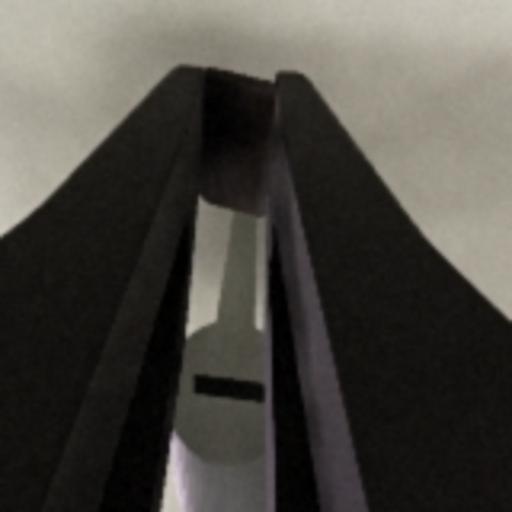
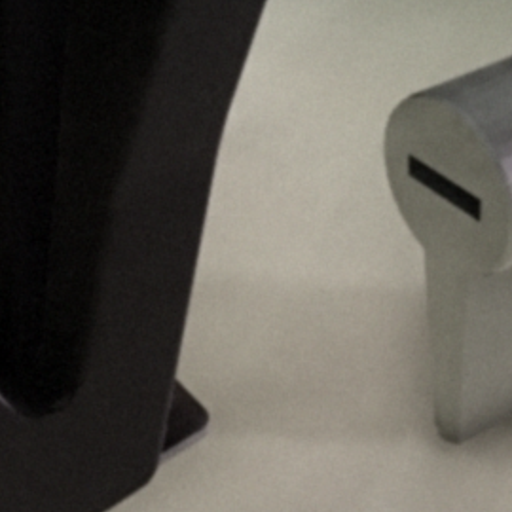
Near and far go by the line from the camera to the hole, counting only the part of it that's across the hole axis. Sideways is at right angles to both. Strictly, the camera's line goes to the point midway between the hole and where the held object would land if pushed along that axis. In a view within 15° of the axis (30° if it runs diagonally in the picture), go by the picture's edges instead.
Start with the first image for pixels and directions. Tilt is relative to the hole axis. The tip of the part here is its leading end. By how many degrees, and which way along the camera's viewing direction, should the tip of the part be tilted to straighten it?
7° away from the camera
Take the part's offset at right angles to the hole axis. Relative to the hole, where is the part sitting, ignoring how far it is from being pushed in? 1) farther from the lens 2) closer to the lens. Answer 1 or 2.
1
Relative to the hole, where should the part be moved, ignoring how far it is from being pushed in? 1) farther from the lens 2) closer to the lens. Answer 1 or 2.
2
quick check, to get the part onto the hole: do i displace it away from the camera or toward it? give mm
toward the camera, 9 mm
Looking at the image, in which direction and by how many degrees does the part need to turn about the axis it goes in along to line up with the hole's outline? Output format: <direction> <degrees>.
counterclockwise 13
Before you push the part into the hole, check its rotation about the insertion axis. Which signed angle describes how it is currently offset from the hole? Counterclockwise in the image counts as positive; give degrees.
-13°
